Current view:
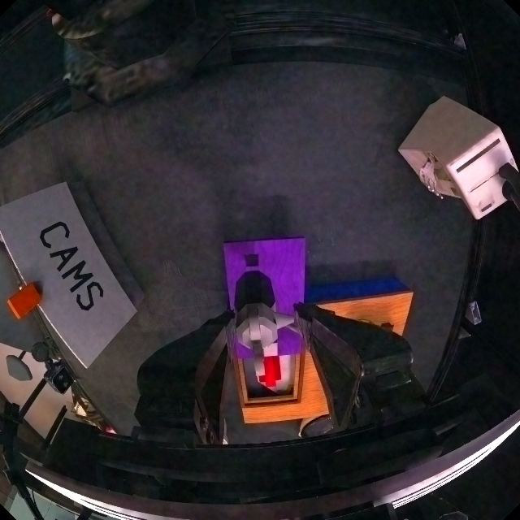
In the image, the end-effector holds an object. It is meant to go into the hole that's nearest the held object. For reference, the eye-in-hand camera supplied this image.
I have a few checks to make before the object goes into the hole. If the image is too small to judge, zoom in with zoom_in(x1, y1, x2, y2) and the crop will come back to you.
zoom_in(200, 210, 300, 310)
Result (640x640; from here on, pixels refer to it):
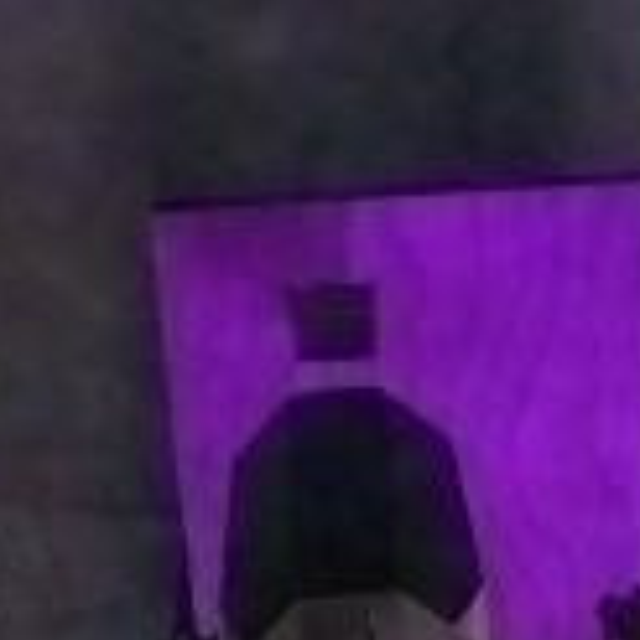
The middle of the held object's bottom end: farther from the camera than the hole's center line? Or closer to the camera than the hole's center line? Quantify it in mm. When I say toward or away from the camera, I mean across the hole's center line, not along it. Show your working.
Leading end at (340, 411), hole at (335, 323)
Gap along the axis ≈ 16.5 mm
Pushed straight in, it lands at (337, 364)
Its miss has a component of 41.0 px farther from the camera
Scale that way ≈ 6.53 px/mm
Offset = 41.0 / 6.53 = 6.3 mm
Final answer: farther, 6.3 mm
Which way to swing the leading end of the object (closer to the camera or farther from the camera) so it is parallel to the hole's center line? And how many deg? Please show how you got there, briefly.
Leading end at (340, 411)
50 mm back along its center line: (353, 599)
If it were straight, that would be at (355, 605)
The difference has a component of 6.2 px closer to the camera
At about 8.16 px/mm, that's 6.2 / 8.16 = 0.8 mm
Its back end leans asin(0.8 / 50) = 1° that way, so its leading end points farther from the camera
Final answer: closer, 1°
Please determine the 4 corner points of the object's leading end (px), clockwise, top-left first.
(306, 386), (368, 380), (373, 435), (313, 441)
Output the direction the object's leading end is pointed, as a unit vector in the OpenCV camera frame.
[-0.05, -0.34, 0.94]
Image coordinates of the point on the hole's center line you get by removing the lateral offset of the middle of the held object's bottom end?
(338, 367)
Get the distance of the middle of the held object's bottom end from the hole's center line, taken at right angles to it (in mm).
6.3 mm
